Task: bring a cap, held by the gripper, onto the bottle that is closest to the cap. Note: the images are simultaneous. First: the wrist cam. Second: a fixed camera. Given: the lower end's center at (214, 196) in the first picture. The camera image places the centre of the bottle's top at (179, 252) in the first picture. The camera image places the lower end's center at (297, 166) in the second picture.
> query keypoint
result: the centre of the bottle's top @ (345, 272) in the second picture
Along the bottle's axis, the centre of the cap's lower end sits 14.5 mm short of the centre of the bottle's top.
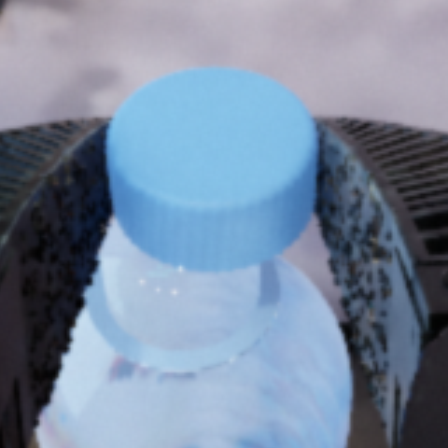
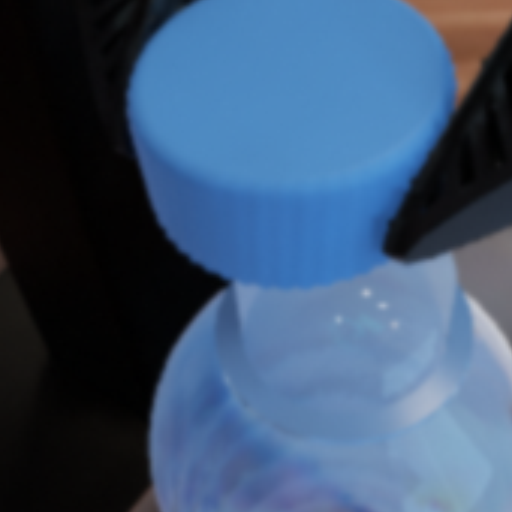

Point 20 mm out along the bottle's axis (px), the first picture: (174, 174)
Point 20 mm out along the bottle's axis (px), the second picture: (349, 144)
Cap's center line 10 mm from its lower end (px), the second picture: (291, 96)
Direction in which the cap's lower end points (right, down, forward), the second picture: [-0.06, 0.45, 0.89]
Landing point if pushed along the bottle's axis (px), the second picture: (300, 255)
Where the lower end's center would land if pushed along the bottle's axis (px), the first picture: (216, 251)

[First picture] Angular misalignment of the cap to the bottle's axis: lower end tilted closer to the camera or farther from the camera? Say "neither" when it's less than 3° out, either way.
Closer

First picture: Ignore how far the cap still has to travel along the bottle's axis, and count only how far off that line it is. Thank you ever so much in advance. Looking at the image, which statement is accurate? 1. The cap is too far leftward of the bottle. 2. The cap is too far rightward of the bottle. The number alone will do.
2

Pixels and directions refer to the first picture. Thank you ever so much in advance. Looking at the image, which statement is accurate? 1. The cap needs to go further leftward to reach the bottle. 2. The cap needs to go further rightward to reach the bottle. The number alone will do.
1

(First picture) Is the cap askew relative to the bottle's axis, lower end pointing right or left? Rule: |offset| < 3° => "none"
none

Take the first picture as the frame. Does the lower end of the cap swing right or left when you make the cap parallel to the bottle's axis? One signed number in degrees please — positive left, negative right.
0

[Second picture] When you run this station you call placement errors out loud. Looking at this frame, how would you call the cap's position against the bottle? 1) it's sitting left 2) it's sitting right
1

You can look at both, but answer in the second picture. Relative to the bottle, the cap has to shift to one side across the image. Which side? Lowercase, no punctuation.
right

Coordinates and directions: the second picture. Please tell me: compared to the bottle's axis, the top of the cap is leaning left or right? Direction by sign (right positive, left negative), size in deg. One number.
-2
